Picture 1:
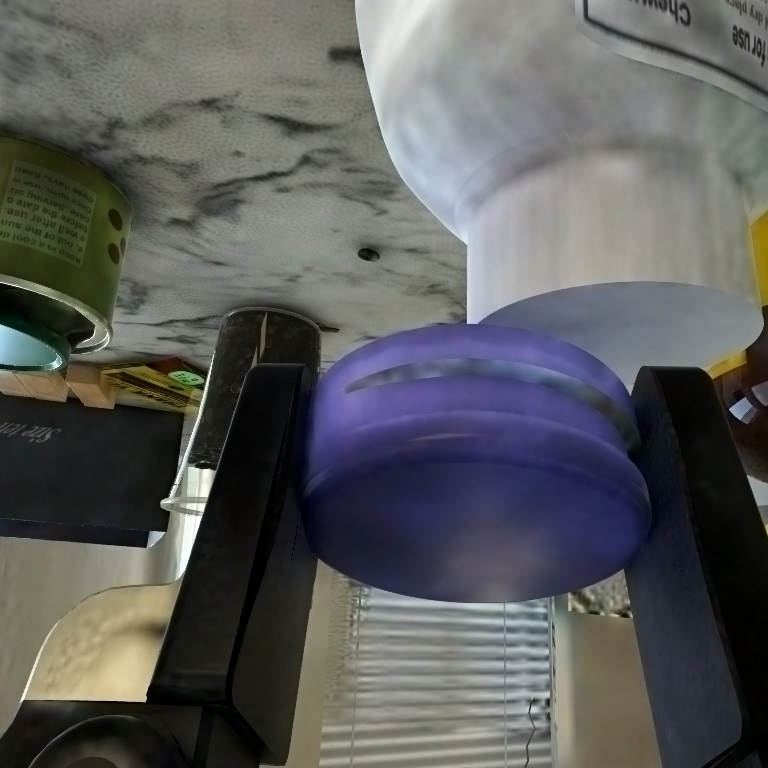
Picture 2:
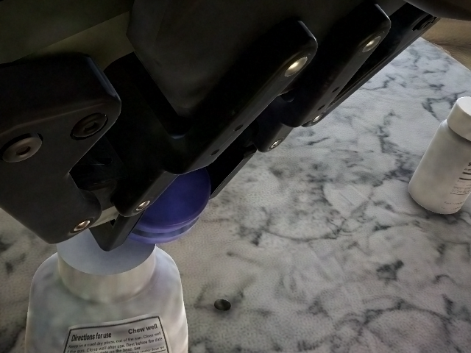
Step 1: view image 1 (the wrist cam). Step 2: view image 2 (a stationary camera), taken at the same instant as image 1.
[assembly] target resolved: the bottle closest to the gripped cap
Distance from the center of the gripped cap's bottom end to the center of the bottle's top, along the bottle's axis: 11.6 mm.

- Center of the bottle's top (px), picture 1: (605,344)
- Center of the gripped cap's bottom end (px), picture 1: (466,430)
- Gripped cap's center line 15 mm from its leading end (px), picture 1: (468,545)
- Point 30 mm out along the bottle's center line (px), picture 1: (620,594)
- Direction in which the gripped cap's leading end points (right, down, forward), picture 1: [0.07, -0.80, 0.60]
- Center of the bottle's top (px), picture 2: (107,236)
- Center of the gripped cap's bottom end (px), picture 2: (148,195)
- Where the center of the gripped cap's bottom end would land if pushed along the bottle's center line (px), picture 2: (147,217)
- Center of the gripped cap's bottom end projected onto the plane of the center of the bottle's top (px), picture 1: (467,342)
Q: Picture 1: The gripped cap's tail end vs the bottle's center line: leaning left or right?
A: Right
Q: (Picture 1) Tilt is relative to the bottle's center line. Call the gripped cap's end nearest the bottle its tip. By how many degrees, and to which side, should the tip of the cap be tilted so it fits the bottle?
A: 3° to the right
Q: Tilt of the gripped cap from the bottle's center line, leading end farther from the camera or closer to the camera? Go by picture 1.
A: Farther
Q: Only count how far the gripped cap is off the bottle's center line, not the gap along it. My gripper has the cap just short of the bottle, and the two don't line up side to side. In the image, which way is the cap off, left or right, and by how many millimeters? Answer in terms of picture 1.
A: Left, 17.1 mm
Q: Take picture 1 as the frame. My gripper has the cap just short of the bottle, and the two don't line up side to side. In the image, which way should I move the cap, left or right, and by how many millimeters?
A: Right, 17.1 mm
